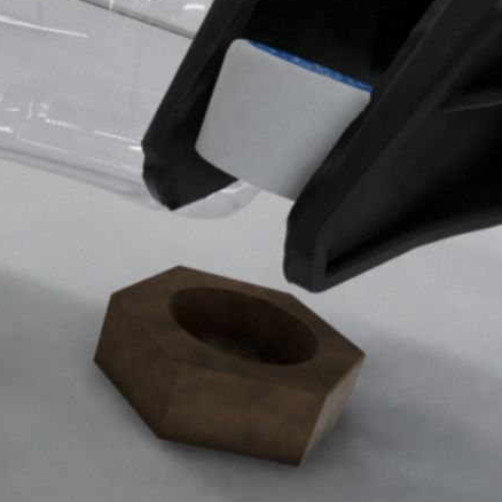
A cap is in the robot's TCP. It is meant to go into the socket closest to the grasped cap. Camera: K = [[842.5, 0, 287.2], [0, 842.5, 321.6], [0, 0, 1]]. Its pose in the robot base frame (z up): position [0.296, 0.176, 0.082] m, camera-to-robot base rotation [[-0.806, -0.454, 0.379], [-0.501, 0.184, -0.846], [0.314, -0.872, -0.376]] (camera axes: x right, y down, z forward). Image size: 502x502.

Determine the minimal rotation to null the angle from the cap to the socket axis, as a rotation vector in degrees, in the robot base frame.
[-3, 0, 0]
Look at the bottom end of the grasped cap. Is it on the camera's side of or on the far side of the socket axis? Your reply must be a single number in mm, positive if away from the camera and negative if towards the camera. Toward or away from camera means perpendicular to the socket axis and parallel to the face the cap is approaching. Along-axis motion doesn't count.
-16.4
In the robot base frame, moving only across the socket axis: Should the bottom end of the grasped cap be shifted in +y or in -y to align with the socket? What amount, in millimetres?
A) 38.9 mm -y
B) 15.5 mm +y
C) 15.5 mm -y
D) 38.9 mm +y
C
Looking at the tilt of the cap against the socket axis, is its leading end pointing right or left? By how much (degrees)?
left, 1.8 degrees
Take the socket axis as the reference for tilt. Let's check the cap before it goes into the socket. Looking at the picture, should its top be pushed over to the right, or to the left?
Left
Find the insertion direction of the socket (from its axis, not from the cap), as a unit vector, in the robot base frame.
[0.00, 0.00, -1.00]
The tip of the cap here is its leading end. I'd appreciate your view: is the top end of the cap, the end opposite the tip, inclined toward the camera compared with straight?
No
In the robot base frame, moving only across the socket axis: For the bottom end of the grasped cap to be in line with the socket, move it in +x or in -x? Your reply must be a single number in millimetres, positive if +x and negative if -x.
5.6
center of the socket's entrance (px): [244, 323]
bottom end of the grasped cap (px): [280, 177]
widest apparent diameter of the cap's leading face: 180 px
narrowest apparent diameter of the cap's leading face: 33 px
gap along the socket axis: 34.2 mm
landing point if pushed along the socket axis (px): [222, 353]
